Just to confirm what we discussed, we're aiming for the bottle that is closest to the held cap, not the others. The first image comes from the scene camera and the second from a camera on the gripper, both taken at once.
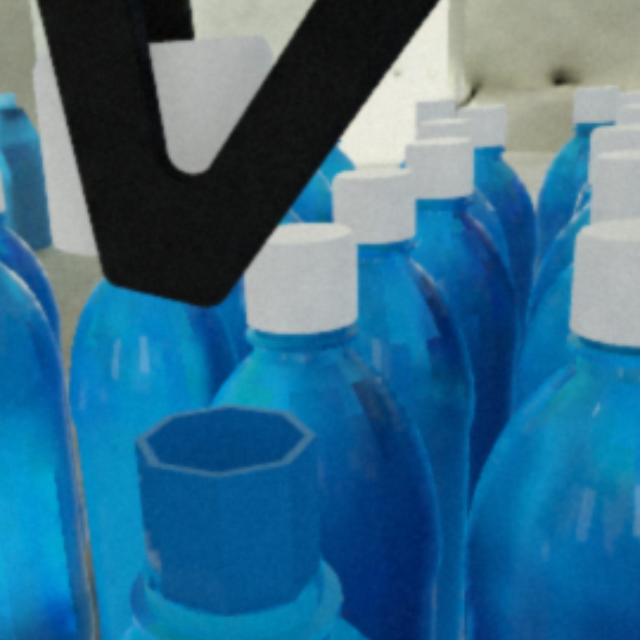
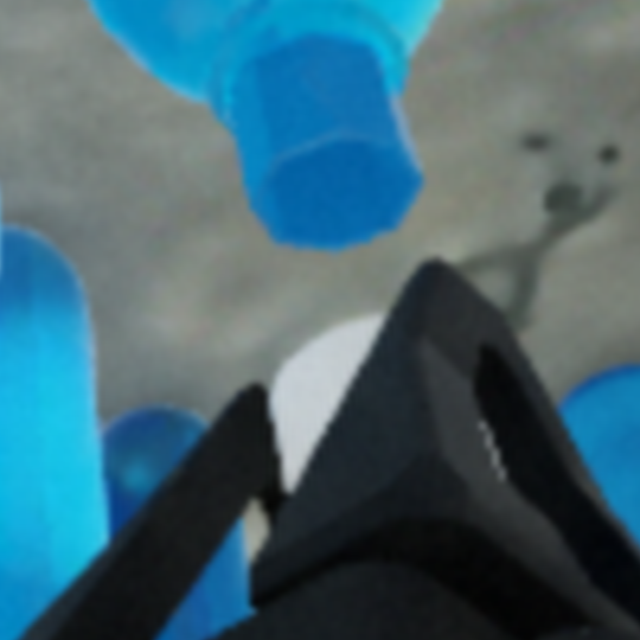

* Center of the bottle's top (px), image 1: [223, 437]
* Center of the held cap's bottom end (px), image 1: [164, 231]
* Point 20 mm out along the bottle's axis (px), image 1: [214, 299]
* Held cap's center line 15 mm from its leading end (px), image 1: [156, 118]
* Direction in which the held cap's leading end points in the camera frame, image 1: [0.08, 0.94, 0.33]
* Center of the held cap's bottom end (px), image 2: [383, 386]
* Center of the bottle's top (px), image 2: [337, 193]
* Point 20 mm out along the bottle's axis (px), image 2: [364, 300]
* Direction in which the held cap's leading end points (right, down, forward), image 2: [-0.14, -0.79, 0.59]
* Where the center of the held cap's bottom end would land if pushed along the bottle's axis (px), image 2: [345, 231]
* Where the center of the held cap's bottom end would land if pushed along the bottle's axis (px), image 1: [180, 424]
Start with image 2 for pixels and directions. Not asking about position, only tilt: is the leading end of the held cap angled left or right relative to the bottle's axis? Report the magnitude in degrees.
0 degrees
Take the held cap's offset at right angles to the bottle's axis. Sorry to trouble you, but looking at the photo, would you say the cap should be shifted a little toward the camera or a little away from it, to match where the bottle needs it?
toward
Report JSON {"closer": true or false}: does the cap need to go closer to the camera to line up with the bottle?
{"closer": true}
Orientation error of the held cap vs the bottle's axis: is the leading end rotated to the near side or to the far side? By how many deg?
1 degree to the far side
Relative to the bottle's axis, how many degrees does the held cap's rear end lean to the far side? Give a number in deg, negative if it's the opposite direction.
-1
